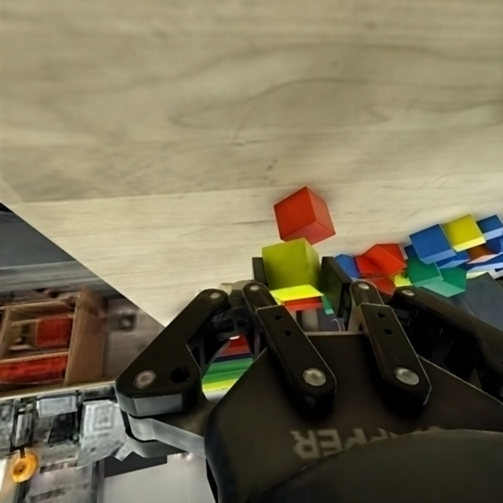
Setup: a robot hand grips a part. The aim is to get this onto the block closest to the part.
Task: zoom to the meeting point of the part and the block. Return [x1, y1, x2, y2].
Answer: [200, 180, 380, 360]
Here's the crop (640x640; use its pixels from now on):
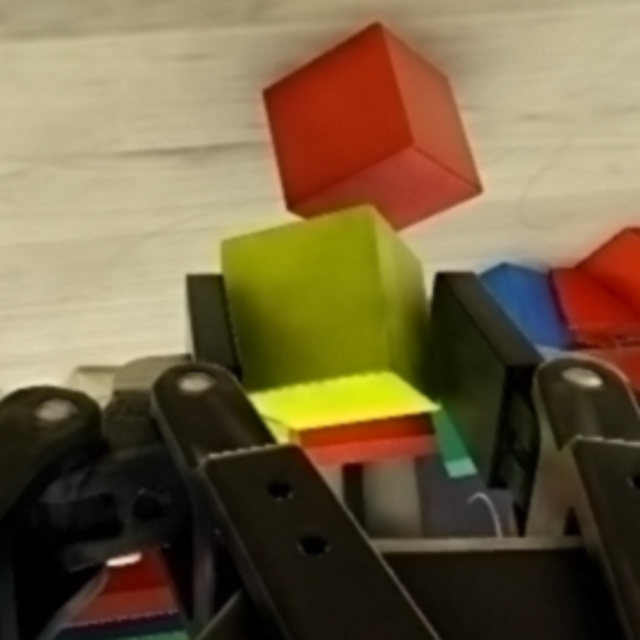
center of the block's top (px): (386, 203)
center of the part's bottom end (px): (323, 250)
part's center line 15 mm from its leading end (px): (330, 326)
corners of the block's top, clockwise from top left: (284, 212), (415, 147), (486, 194), (364, 248)
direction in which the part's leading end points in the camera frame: [-0.02, -0.92, 0.40]
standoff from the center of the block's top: 12.1 mm
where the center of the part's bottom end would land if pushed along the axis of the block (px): (311, 193)
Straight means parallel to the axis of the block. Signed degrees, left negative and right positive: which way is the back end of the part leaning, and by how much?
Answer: -7°
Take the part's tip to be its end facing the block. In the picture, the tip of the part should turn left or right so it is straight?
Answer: left
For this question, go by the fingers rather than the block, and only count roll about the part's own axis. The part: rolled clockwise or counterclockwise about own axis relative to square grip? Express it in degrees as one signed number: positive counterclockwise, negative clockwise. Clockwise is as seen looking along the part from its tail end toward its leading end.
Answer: 31
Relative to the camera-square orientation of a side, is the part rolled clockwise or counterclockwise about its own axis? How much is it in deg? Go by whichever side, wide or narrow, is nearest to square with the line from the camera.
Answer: 20 deg counterclockwise
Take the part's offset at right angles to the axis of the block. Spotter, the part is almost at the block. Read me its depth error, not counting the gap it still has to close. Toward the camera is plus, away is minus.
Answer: +12.2 mm
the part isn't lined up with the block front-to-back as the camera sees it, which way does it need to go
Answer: back, away from the camera
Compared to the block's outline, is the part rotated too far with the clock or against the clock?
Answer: with
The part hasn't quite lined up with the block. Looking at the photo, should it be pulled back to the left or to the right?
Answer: It should be pulled back to the right.
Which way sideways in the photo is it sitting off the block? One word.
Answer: left
